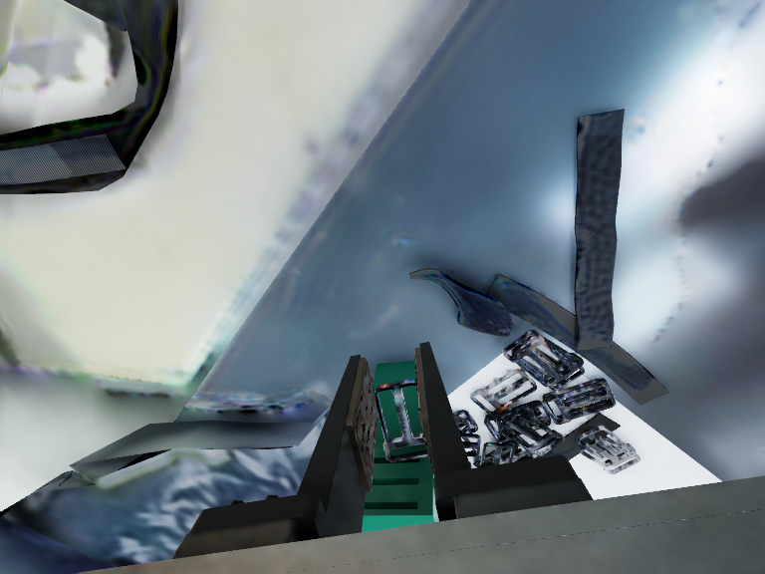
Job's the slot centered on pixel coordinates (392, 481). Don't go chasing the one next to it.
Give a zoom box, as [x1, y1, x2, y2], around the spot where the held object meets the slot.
[320, 340, 500, 520]
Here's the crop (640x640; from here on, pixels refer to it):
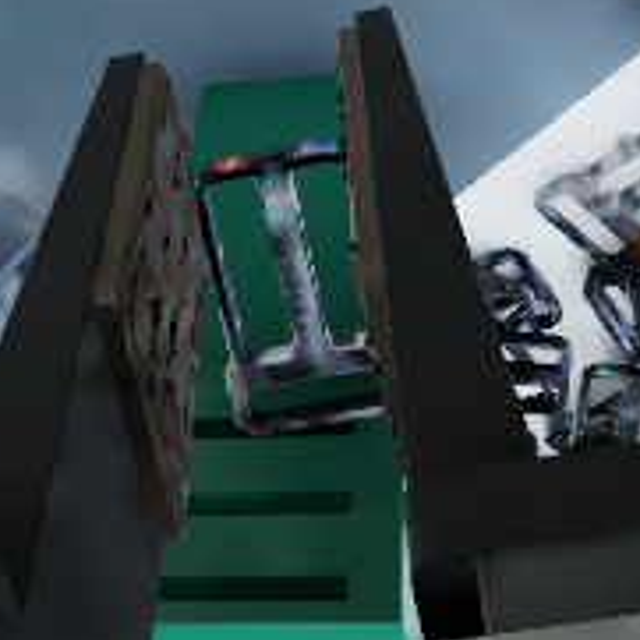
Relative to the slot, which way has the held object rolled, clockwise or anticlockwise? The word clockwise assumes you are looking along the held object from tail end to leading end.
Anticlockwise
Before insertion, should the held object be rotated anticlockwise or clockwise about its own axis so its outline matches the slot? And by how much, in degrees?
9° clockwise
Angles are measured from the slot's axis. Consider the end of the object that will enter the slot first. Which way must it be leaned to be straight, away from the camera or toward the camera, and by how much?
Away from the camera, 13°
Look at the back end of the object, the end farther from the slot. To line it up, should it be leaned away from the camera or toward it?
Toward it
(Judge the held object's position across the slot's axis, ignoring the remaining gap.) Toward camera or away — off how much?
4.0 mm away from the camera.
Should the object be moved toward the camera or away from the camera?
toward the camera
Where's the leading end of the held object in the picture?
[330, 418]
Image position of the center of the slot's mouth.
[257, 503]
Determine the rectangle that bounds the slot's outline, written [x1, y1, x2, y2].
[164, 489, 352, 517]
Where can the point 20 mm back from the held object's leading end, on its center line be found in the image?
[296, 274]
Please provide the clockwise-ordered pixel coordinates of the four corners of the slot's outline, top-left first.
[168, 493], [352, 489], [351, 513], [164, 517]
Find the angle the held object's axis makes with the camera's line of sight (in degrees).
52
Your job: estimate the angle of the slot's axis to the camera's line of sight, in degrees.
37
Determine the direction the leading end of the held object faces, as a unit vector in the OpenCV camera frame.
[0.22, 0.94, 0.26]
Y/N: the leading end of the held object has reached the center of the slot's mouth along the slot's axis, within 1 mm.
No
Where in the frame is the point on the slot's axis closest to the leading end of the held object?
[249, 475]
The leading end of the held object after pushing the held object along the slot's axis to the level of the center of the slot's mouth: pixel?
[337, 446]
